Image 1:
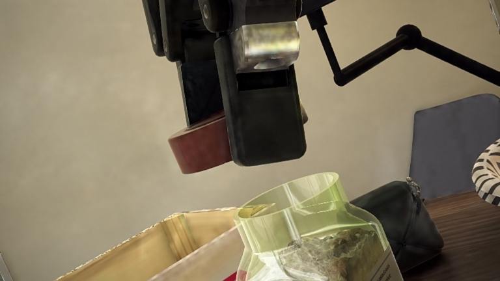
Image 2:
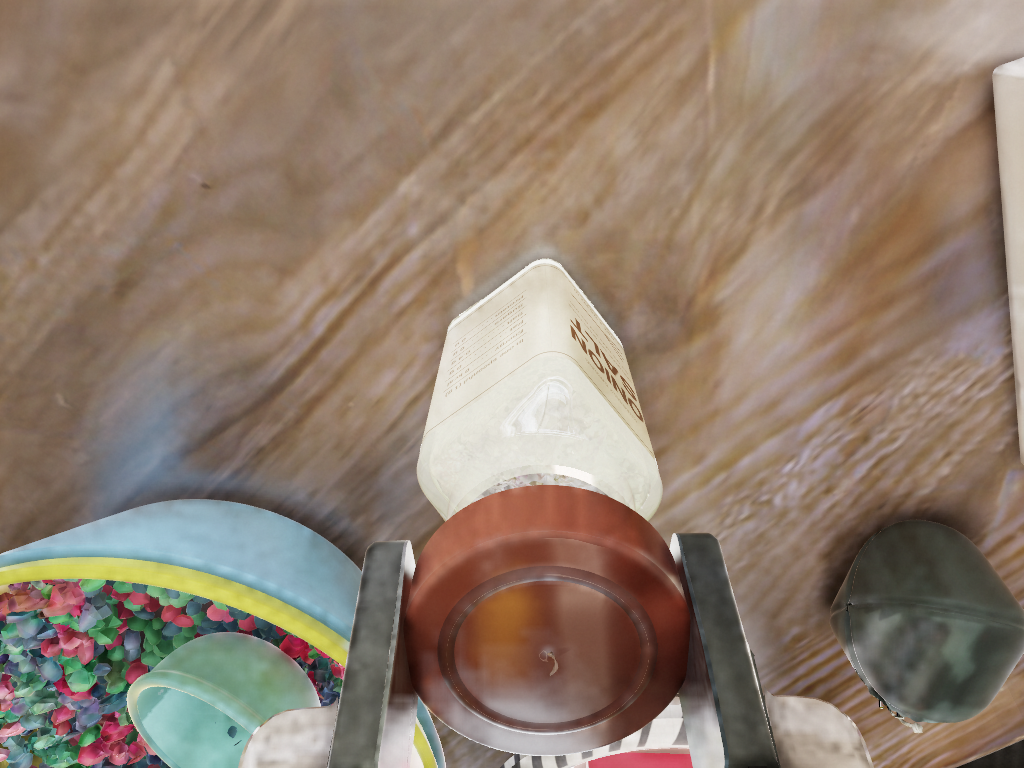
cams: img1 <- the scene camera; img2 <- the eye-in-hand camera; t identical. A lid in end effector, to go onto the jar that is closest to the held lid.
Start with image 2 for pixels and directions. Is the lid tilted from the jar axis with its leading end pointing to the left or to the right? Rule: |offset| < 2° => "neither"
neither
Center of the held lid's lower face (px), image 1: (245, 145)
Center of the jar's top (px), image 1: (285, 195)
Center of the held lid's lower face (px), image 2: (545, 599)
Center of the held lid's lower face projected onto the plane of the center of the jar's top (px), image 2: (542, 521)
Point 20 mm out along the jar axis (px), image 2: (545, 622)
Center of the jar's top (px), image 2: (542, 548)
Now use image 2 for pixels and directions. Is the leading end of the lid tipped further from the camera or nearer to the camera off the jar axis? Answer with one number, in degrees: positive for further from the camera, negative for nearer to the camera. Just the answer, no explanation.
1.0
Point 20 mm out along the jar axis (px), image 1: (262, 141)
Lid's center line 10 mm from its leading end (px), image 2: (546, 643)
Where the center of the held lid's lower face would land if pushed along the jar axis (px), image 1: (269, 203)
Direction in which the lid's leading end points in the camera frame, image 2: [0.01, -0.43, 0.90]
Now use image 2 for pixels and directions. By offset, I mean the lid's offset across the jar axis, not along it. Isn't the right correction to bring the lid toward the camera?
No
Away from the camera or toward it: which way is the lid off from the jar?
toward
